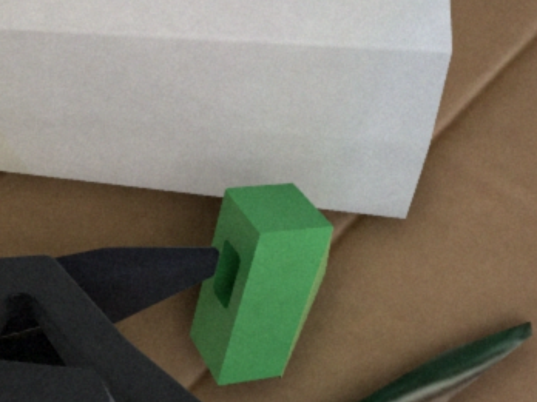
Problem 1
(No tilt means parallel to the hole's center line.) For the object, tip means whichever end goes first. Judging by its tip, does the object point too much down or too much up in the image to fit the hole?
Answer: up

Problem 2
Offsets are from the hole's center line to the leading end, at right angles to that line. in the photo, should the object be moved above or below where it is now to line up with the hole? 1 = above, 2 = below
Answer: 2

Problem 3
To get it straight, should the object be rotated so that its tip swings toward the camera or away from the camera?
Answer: Away from the camera

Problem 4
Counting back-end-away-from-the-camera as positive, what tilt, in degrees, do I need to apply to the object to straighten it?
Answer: -4 degrees

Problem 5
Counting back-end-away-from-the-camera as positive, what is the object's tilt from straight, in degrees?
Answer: 4 degrees

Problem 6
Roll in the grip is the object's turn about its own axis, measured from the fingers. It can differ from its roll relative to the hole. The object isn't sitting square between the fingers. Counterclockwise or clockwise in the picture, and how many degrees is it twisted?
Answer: Clockwise, 8°

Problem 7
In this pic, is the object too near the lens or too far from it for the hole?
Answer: Too near

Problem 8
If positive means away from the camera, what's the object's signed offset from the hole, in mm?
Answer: -2 mm

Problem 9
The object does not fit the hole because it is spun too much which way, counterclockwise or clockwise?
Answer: clockwise

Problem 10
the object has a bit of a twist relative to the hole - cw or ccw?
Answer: cw
